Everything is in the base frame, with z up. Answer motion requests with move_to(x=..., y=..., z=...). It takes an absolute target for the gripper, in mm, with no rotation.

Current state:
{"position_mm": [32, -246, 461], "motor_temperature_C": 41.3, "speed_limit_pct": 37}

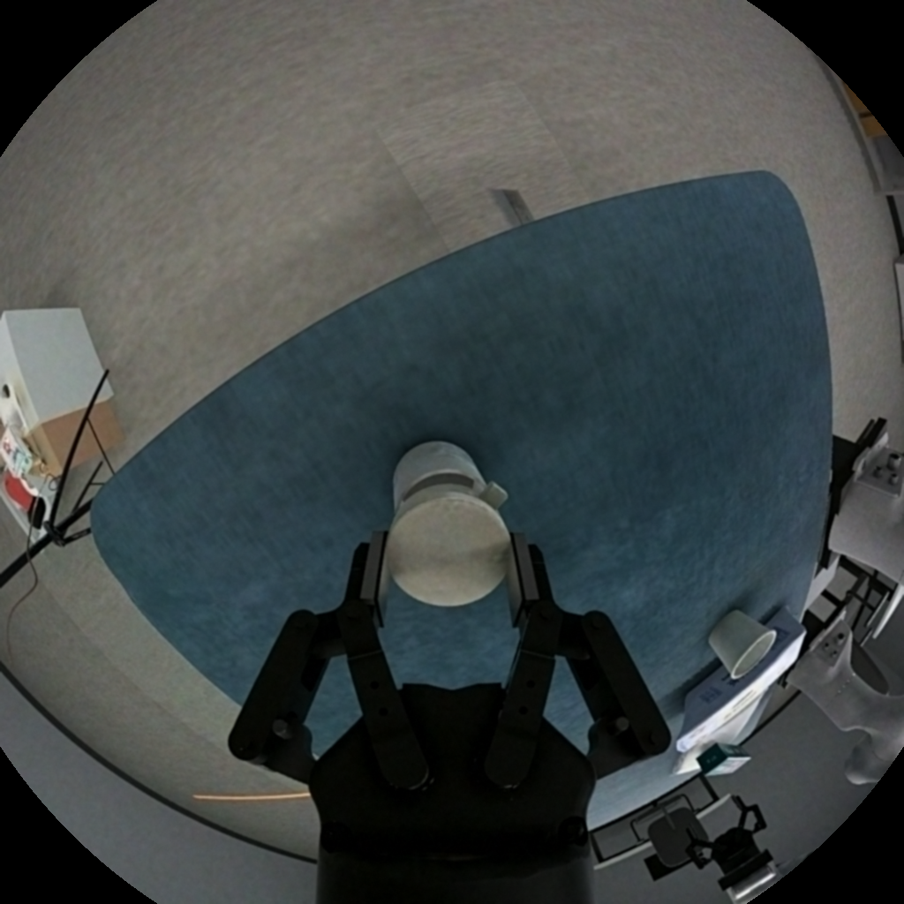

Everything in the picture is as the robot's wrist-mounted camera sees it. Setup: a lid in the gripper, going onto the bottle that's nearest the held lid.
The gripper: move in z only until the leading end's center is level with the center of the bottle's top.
move_to(x=32, y=-246, z=455)
